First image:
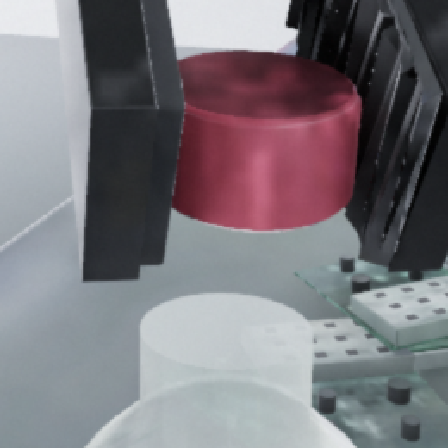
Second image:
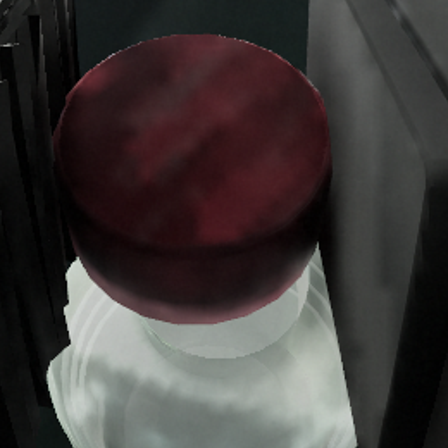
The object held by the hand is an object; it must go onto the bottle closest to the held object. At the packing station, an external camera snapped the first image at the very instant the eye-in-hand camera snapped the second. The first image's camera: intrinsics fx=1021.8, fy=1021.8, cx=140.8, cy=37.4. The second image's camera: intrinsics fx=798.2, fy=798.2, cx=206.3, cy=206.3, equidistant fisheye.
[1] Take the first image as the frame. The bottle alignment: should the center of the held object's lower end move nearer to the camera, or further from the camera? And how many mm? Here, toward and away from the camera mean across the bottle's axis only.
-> 1 mm nearer

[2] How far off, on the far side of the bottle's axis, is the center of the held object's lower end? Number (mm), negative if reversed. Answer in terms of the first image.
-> 1

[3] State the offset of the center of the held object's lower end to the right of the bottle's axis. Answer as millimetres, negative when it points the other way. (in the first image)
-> 3

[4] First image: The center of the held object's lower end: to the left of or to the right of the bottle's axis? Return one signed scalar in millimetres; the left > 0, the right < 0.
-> -3

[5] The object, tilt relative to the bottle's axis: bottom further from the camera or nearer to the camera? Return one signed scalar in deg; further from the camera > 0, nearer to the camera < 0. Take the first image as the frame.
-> 8.5

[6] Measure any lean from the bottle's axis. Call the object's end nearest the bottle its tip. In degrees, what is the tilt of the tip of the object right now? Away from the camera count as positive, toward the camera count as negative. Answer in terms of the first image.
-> +8.5°
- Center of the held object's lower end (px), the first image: (249, 186)
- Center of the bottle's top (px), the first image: (225, 327)
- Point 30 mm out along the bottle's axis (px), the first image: (229, 97)
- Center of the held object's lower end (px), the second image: (195, 215)
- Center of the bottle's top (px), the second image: (220, 271)
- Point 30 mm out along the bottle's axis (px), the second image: (225, 157)
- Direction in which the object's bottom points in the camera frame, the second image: [0.00, 0.54, 0.84]
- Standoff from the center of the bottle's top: 18 mm
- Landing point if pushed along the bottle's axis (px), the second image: (197, 275)
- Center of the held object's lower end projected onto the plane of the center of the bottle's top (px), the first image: (246, 325)

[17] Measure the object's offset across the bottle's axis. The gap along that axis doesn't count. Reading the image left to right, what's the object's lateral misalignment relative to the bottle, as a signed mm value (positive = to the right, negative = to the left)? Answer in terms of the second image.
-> -3 mm

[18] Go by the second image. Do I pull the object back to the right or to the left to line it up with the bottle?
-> right
